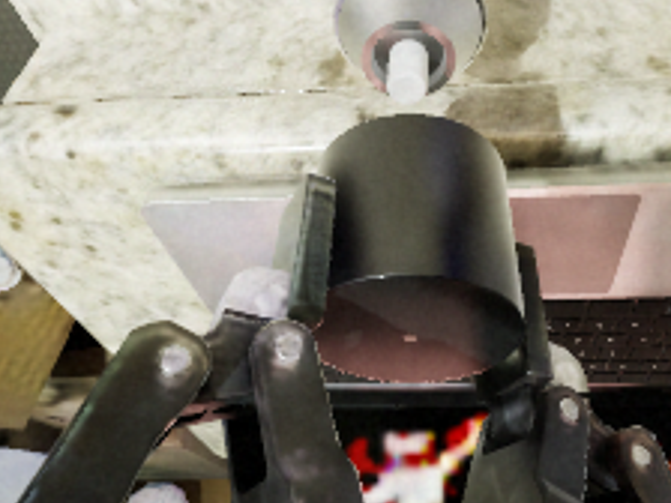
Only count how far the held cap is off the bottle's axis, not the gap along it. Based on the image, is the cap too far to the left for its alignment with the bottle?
No

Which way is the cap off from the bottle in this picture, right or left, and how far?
Right, 1.8 mm

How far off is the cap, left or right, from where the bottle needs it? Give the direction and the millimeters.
1.8 mm right

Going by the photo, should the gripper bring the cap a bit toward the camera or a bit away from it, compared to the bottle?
A bit toward the camera, 6.7 mm.
